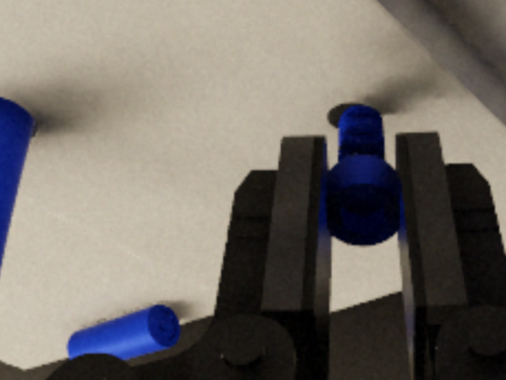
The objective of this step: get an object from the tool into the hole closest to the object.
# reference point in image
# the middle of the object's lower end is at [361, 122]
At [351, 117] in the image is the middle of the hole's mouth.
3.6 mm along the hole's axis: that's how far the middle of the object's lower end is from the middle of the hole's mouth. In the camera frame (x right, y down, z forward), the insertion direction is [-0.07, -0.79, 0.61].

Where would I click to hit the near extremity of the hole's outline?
[350, 103]
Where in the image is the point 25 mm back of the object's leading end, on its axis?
[362, 203]
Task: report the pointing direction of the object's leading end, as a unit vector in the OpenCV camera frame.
[-0.08, -0.49, 0.87]
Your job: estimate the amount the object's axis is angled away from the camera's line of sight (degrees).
31 deg
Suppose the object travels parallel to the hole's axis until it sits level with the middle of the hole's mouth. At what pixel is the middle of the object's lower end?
[360, 107]
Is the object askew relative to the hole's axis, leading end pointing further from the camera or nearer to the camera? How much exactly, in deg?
further, 23 deg
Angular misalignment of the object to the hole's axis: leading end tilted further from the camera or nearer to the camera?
further
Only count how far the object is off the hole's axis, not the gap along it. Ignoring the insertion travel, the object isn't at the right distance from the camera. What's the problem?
It's too close to the camera.
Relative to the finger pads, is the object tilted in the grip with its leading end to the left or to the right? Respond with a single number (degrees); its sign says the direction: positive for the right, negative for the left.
0
